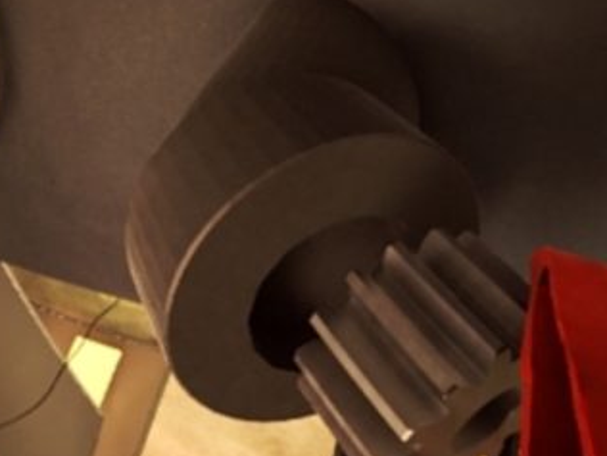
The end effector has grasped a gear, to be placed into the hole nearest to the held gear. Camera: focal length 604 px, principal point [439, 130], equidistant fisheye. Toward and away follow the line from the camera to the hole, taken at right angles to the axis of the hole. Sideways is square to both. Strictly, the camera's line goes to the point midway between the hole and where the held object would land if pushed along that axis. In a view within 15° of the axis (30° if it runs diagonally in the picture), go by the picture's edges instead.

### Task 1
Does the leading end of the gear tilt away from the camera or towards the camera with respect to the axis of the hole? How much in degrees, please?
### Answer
Towards, 4°
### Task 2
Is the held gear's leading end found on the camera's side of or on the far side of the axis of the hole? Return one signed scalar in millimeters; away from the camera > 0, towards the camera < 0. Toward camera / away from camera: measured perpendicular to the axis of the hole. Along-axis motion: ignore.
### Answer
-11.4
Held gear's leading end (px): [396, 322]
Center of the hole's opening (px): [340, 300]
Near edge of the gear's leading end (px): [354, 267]
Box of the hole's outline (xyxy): [249, 214, 421, 372]
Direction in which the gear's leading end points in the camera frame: [-0.61, -0.48, 0.63]
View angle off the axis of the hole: 51°
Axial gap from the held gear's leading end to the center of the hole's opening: 21.2 mm
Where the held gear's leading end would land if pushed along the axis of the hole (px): [338, 256]
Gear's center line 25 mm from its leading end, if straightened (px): [486, 416]
